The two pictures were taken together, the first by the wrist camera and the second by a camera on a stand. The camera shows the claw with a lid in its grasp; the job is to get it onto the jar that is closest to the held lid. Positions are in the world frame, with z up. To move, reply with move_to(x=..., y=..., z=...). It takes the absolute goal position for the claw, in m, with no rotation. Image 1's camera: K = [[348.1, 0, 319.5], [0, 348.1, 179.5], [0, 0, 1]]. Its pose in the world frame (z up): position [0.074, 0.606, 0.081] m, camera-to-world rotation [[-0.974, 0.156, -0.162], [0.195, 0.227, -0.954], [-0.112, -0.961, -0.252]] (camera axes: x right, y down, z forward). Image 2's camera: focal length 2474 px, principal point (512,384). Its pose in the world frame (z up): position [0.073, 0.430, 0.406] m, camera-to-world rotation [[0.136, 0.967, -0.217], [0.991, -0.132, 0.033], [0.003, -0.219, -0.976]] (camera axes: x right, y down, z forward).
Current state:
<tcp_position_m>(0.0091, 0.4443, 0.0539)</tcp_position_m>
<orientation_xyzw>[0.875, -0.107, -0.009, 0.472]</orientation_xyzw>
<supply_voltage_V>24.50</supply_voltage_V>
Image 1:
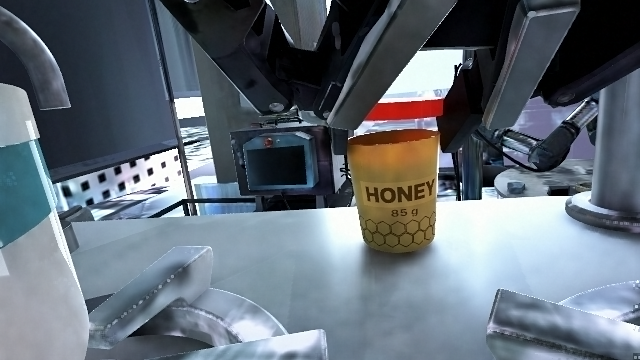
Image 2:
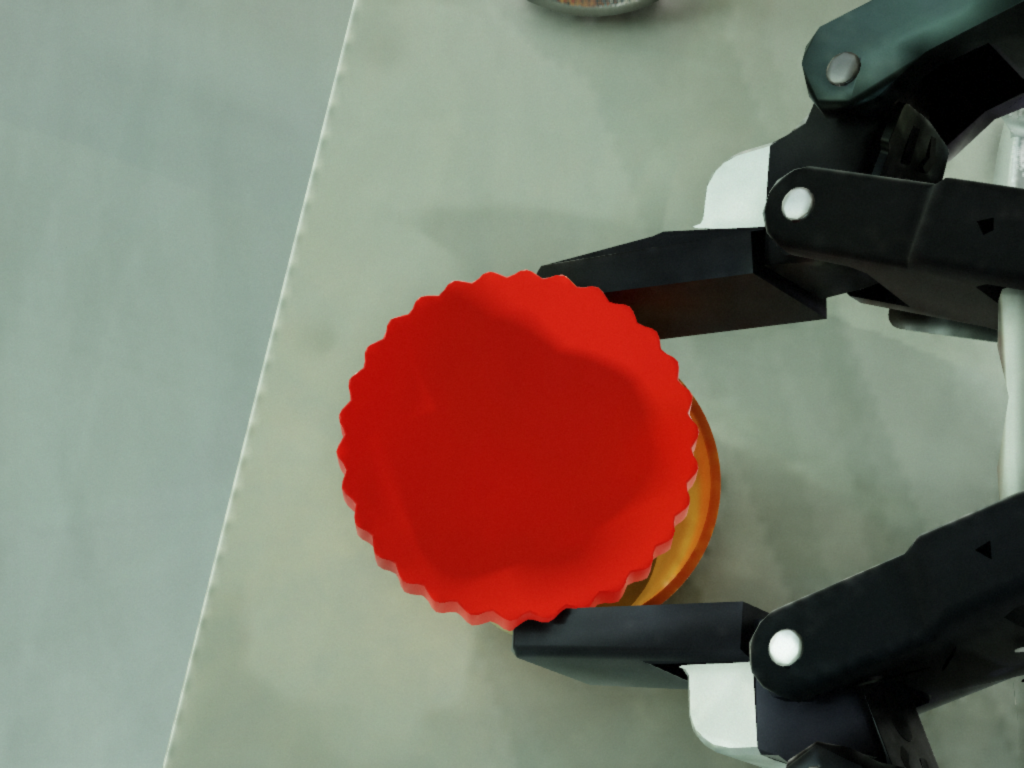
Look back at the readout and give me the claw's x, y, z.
(0.0091, 0.4443, 0.0539)

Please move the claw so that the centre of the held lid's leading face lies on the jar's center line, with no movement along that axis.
move_to(x=0.0120, y=0.4507, z=0.0539)
